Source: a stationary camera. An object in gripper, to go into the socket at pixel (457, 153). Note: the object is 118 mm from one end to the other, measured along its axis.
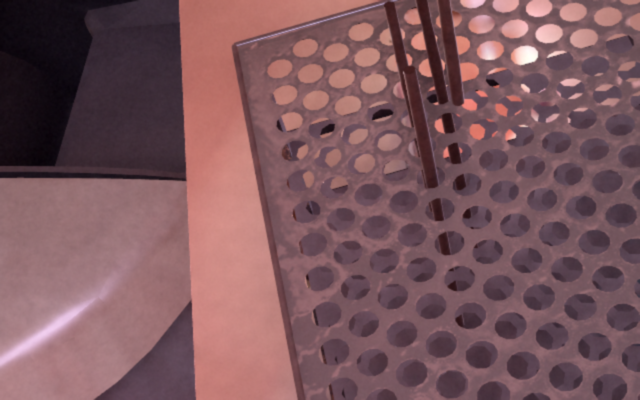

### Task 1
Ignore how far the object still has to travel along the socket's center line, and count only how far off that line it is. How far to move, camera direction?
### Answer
3.2 mm away from the camera.
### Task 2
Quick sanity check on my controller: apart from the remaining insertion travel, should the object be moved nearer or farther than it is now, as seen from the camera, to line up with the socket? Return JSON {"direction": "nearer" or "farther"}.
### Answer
{"direction": "farther"}
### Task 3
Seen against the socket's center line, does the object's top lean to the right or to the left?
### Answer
Right
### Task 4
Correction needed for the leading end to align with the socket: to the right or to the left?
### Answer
Left
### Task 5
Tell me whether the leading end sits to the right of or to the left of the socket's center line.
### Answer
Right
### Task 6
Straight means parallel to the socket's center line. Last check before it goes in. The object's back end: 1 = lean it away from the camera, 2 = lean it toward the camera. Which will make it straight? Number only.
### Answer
2
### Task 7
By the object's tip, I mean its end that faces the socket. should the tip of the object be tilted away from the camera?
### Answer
yes
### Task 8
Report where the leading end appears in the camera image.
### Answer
(458, 101)
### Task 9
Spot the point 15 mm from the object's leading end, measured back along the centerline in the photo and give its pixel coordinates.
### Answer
(452, 59)
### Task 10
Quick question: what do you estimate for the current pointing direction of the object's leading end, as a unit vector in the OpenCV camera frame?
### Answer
[0.18, 0.66, 0.72]
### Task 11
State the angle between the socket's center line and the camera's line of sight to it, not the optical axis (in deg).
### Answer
41
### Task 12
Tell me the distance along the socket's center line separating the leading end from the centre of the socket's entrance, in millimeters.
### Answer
24.3
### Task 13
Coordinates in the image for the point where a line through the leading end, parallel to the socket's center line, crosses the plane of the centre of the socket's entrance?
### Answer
(469, 159)
